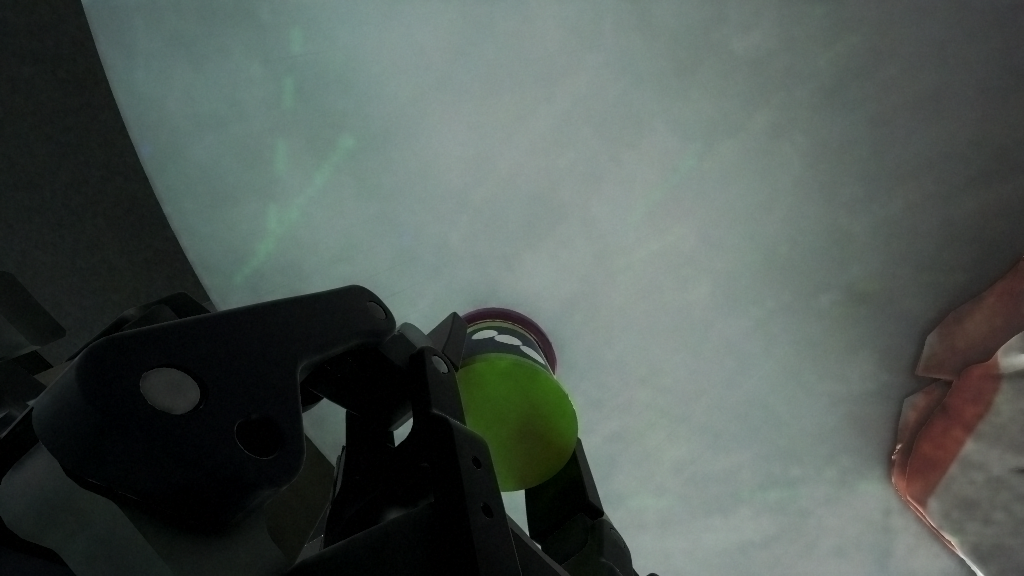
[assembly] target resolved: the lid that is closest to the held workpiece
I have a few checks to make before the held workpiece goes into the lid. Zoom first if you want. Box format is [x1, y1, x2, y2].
[380, 240, 570, 430]
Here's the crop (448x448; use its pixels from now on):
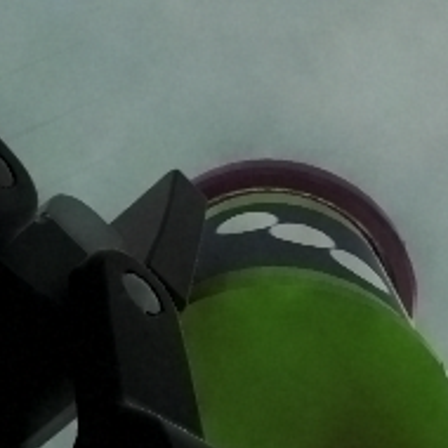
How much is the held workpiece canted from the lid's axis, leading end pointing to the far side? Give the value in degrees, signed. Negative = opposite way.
0.5
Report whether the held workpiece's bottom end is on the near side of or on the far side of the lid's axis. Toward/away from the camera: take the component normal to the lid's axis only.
Near side
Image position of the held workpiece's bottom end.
(274, 287)
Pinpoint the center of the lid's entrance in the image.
(275, 299)
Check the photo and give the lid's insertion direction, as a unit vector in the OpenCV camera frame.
[0.03, -0.27, 0.96]
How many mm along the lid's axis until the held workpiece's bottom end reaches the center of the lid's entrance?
4.9 mm
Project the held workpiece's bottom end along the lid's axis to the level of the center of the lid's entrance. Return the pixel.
(276, 275)
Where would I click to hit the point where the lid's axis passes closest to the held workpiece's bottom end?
(273, 311)
